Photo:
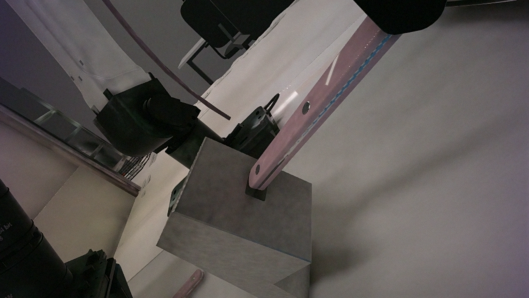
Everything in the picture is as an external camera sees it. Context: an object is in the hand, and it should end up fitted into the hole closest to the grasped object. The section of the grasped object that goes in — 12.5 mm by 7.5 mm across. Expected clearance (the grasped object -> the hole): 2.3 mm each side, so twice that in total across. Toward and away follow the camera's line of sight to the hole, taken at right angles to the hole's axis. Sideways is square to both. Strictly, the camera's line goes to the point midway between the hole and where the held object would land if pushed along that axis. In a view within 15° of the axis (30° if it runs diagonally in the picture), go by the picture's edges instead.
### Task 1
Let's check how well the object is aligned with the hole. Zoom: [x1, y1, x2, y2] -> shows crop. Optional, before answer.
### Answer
[200, 140, 310, 250]
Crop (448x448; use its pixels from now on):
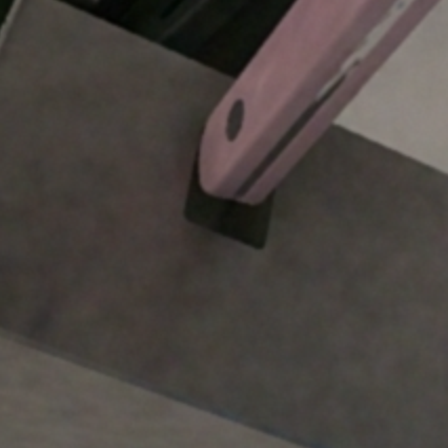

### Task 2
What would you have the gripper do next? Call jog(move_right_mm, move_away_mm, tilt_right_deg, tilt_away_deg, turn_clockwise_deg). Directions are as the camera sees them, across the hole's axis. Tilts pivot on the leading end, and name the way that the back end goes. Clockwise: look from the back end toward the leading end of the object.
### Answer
jog(2.0, 0.3, 0, 1, 12)

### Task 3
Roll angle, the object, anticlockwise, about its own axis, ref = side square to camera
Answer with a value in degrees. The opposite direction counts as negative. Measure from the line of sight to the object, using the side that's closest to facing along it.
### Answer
+34
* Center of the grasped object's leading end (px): [222, 173]
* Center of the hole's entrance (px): [233, 183]
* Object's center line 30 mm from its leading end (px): [329, 43]
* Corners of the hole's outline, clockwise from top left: [204, 117], [281, 151], [265, 252], [181, 218]
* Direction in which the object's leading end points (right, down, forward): [-0.44, 0.59, 0.68]
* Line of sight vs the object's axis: 40°
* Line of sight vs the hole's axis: 41°
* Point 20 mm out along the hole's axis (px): [303, 100]
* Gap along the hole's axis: 0.3 mm
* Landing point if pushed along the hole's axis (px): [221, 175]
